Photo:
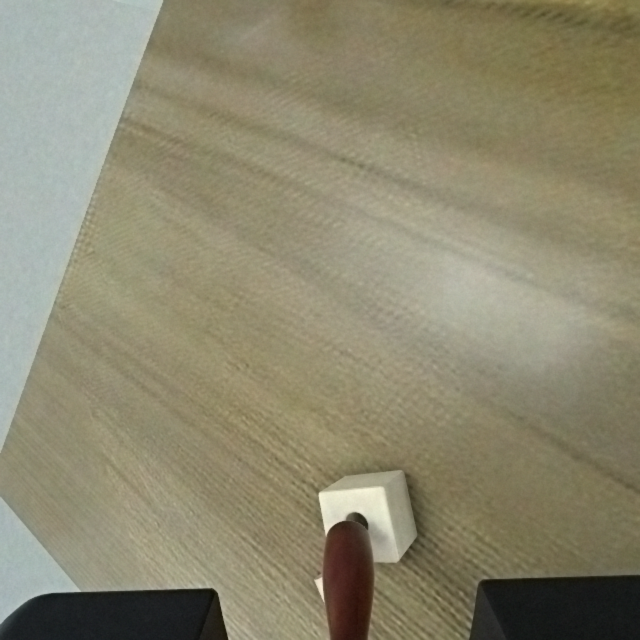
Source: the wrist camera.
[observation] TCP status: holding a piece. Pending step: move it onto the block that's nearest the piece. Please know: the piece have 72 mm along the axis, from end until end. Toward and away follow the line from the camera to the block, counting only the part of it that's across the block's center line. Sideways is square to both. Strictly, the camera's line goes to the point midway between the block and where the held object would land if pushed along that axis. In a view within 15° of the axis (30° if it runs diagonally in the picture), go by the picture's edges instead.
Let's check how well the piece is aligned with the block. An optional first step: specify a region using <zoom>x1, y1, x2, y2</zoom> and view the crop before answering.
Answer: <zoom>160, 380, 420, 640</zoom>
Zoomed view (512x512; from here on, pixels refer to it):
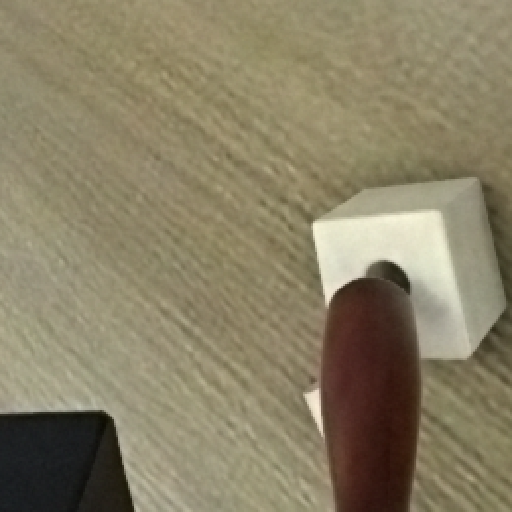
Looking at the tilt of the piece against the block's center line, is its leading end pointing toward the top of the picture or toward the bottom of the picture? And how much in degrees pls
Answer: 28 degrees up
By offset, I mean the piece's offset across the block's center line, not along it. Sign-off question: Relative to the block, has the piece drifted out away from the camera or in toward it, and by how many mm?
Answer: Out away from the camera, 2.0 mm
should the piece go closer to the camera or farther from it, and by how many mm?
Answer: closer to the camera, 2.0 mm
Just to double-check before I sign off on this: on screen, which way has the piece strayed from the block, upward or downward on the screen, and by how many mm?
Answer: Downward, 1.6 mm
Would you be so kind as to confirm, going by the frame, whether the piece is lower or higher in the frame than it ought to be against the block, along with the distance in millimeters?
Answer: Lower, 1.6 mm
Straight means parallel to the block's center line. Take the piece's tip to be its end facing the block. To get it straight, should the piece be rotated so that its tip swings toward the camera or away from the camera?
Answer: Toward the camera
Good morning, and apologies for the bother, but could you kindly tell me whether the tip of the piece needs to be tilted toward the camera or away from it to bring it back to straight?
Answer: Toward
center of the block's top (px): (385, 287)
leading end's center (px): (370, 313)
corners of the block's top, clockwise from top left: (308, 220), (439, 209), (470, 361), (334, 362)
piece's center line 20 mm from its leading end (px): (373, 387)
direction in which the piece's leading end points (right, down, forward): [0.03, -0.20, 0.98]
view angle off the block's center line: 30 degrees
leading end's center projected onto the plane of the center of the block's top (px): (384, 300)
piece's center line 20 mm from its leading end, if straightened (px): (325, 354)
